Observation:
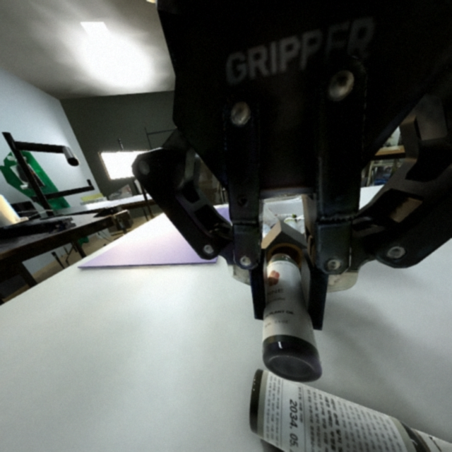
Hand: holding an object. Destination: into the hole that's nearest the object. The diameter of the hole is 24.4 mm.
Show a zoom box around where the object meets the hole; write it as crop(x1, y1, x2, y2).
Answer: crop(190, 230, 370, 410)
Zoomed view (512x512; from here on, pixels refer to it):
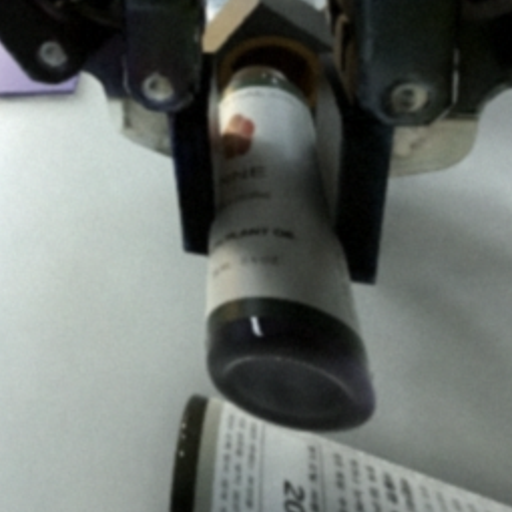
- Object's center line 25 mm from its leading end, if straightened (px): (265, 150)
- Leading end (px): (258, 88)

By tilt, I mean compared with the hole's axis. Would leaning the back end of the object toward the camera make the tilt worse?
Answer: No

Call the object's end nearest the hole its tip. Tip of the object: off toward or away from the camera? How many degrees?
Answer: Toward, 4°
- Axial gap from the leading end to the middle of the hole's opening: 7.6 mm
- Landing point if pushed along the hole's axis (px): (257, 73)
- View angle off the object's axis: 39°
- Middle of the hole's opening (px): (270, 80)

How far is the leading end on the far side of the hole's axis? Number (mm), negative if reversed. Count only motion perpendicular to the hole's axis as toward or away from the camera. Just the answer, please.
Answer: -2.6
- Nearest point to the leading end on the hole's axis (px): (272, 95)
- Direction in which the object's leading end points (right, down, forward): [0.26, -0.44, 0.86]
